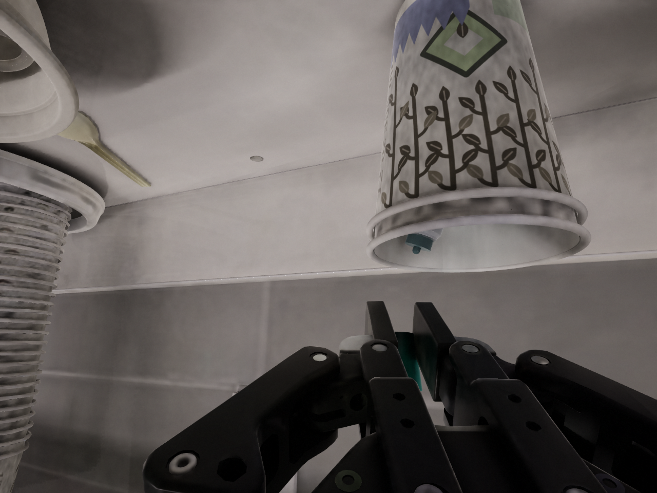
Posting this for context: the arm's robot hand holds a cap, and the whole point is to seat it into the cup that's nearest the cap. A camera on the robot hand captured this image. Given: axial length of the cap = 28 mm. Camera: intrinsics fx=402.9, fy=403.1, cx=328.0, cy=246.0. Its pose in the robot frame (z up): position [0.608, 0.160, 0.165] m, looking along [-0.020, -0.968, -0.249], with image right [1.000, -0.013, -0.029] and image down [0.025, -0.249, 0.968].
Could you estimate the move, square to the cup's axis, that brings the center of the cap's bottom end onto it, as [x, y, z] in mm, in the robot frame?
[31.2, 4.1, 0.0]

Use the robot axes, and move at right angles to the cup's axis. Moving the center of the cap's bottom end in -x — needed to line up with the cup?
no

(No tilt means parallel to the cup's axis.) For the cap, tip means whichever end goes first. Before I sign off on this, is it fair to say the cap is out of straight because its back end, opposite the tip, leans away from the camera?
No

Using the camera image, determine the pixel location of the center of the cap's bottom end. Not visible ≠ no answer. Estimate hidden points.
[397, 333]

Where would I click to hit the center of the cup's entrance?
[469, 253]

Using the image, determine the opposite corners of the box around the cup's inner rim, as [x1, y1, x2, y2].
[373, 223, 582, 271]

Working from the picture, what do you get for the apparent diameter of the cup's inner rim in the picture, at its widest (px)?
209 px

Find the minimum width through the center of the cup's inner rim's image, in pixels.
47 px

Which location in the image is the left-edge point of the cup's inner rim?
[372, 256]

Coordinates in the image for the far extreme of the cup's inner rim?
[462, 271]

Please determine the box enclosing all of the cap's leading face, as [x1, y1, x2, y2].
[378, 331, 415, 336]

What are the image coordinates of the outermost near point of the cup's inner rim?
[478, 224]

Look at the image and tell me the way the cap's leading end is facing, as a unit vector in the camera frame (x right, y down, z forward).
[0.03, -0.94, 0.33]

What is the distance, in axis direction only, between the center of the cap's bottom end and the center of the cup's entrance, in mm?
35 mm

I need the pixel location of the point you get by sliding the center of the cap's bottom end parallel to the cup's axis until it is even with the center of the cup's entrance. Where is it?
[395, 253]
